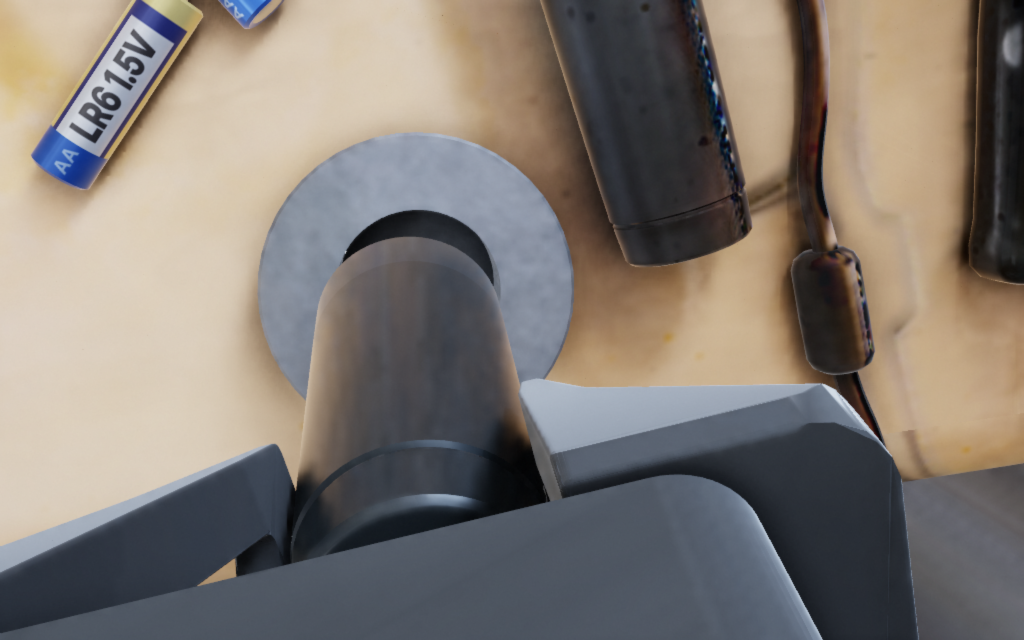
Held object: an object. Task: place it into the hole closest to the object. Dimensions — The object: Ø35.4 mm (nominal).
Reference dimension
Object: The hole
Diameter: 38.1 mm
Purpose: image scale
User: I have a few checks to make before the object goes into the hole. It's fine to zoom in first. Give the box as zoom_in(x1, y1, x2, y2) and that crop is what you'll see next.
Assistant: zoom_in(160, 170, 600, 610)
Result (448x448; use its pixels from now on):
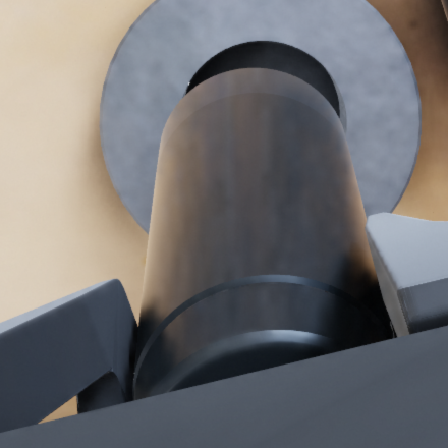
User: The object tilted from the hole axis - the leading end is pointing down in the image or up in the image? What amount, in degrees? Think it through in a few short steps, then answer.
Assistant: Leading end at [254, 155]
50 mm back along its center line: [263, 288]
If it were straight, that would be at [256, 213]
The difference has a component of 77.5 px down in the image
At about 6.73 px/mm, that's 77.5 / 6.73 = 11.5 mm
Its tail end leans asin(11.5 / 50) = 13° that way, so its leading end points up in the image
Answer: Up, 13°
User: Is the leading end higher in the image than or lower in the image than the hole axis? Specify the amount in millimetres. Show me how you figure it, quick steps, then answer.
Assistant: Leading end at [254, 155], hole at [263, 125]
Gap along the axis ≈ 38.6 mm
Pushed straight in, it lands at [253, 127]
Its miss has a component of 2.2 px down in the image
Scale that way ≈ 4.38 px/mm
Offset = 2.2 / 4.38 = 0.5 mm
Answer: Lower, 0.5 mm
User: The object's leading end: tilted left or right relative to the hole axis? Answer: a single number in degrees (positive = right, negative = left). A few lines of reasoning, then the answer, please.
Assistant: Leading end at [254, 155]
50 mm back along its center line: [263, 288]
If it were straight, that would be at [256, 213]
The difference has a component of 5.3 px right
At about 6.96 px/mm, that's 5.3 / 6.96 = 0.8 mm
Its tail end leans asin(0.8 / 50) = 1° that way, so its leading end points left
Answer: -1
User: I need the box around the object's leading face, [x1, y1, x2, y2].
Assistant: [159, 66, 346, 238]
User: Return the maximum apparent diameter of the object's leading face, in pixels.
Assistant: 187 px
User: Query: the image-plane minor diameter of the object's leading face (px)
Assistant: 171 px
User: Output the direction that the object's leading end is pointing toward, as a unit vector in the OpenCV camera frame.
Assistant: [-0.12, -0.39, 0.92]
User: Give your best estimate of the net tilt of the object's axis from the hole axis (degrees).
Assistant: 13°
